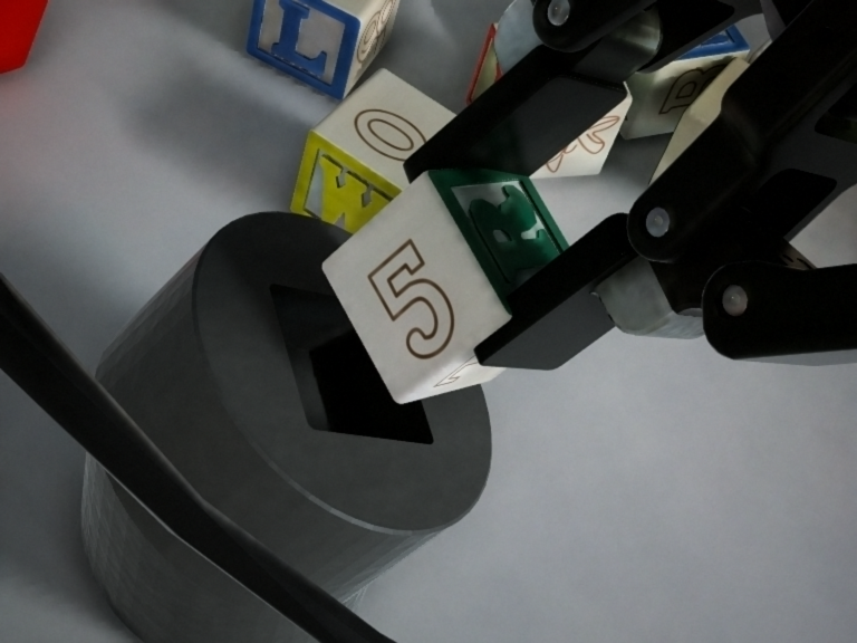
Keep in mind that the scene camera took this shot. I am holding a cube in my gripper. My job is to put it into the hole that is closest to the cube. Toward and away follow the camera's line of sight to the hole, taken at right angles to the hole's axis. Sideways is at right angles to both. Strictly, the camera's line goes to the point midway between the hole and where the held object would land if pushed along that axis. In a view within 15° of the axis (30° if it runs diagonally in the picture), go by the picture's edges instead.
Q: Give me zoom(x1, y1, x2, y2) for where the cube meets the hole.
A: zoom(130, 130, 550, 550)
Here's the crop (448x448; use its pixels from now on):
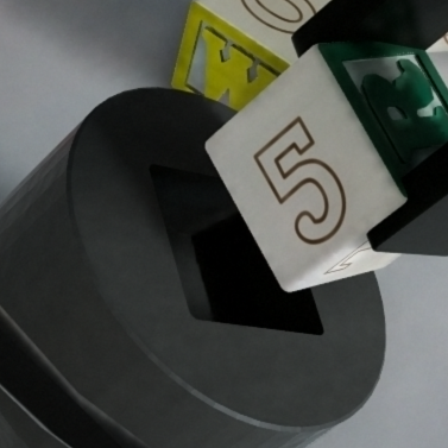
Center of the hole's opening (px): [237, 250]
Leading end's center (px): [295, 207]
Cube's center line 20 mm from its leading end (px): [370, 147]
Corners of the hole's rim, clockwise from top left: [147, 162], [278, 188], [326, 336], [191, 320]
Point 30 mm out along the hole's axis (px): [345, 159]
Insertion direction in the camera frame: [-0.63, 0.53, 0.56]
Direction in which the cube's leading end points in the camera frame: [-0.64, 0.51, 0.57]
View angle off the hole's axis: 53°
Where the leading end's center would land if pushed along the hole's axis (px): [249, 246]
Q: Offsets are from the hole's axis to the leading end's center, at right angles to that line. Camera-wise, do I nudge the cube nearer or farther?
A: nearer
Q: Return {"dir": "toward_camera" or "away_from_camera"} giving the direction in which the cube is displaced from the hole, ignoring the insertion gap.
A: {"dir": "away_from_camera"}
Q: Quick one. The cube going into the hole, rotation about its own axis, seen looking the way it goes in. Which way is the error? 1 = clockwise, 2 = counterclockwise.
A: 2
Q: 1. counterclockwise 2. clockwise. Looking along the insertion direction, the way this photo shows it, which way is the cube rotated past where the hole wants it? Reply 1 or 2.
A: 1
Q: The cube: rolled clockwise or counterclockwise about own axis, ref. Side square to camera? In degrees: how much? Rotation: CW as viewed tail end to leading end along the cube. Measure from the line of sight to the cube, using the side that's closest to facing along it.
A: 16° clockwise
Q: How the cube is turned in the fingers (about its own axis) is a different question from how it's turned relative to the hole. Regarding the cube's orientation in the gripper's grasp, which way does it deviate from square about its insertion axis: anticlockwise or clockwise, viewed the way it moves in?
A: Anticlockwise
